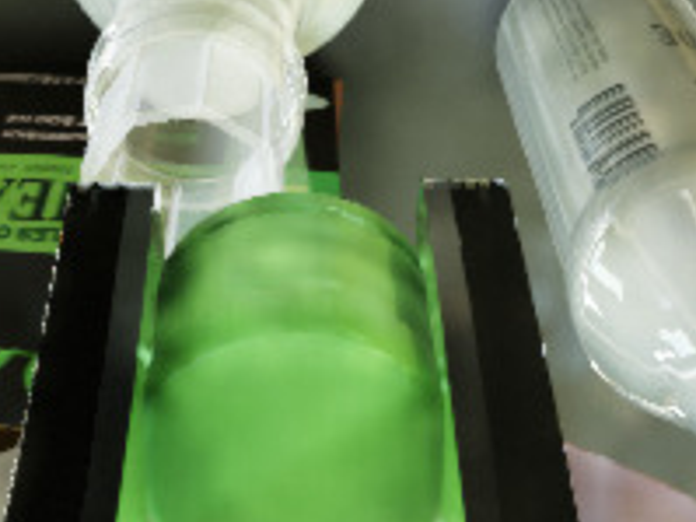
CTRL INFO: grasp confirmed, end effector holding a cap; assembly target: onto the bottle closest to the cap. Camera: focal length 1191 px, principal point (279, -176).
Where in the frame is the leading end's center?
(294, 309)
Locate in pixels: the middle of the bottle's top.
(182, 192)
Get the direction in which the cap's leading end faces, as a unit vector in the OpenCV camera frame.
[0.01, -0.31, 0.95]
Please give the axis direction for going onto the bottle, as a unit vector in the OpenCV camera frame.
[0.01, -0.31, 0.95]
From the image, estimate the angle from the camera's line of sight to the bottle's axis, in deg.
35 degrees
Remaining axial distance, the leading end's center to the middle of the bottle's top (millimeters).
12.7 mm
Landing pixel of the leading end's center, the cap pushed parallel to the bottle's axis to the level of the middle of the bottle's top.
(293, 220)
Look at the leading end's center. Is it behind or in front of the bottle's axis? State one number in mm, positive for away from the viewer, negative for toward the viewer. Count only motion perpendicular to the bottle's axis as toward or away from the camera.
2.5
